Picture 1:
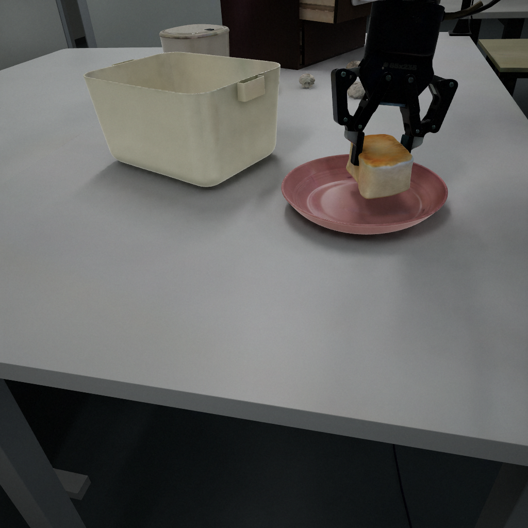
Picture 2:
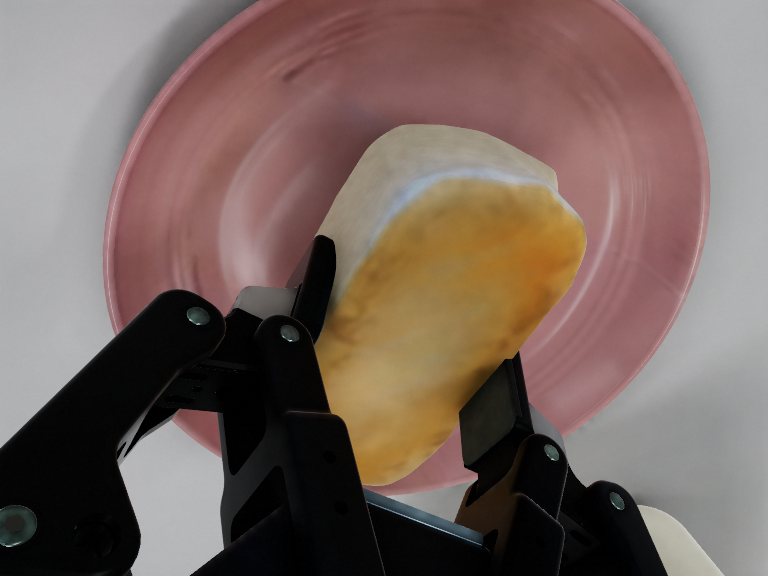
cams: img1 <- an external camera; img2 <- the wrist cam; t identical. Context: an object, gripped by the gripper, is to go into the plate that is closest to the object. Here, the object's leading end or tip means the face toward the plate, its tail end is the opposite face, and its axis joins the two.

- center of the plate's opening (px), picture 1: (362, 184)
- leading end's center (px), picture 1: (376, 178)
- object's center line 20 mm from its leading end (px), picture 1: (377, 163)
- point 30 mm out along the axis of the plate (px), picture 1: (364, 161)
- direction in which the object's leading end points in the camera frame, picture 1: [0.12, 0.83, 0.55]
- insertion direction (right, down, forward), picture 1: [0.05, 0.82, 0.57]
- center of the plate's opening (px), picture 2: (427, 290)
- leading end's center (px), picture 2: (388, 280)
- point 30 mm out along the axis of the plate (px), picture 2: (452, 344)
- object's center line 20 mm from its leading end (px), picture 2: (403, 319)
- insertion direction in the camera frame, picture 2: [-0.18, -0.52, 0.84]
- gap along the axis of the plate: 7 mm
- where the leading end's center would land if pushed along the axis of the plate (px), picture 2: (384, 269)
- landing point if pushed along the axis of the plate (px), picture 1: (376, 183)

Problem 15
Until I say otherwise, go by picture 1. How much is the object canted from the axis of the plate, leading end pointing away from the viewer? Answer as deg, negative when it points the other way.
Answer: -1

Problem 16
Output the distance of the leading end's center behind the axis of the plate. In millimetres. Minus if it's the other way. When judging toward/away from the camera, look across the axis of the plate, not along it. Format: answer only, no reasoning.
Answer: 4

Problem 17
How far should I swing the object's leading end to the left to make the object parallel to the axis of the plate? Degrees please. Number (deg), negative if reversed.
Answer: 5

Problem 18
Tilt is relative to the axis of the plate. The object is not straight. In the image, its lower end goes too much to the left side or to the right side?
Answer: right
